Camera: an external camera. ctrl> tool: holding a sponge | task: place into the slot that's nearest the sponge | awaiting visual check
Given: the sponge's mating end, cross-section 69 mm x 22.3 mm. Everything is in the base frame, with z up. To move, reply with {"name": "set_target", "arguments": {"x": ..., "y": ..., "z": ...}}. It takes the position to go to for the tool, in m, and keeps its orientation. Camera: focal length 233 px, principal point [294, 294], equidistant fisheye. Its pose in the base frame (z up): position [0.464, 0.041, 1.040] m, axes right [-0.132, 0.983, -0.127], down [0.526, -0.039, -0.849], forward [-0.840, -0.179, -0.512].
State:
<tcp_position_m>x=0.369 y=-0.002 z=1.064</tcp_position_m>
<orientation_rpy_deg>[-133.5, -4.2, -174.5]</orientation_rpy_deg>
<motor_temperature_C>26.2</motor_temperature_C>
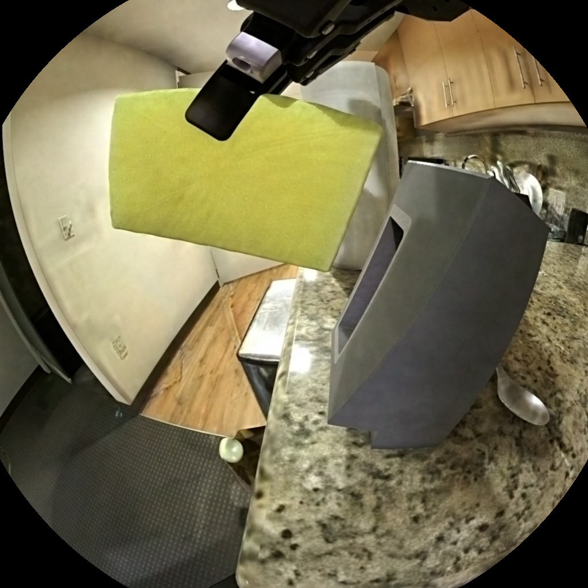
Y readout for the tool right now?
-0.002 m
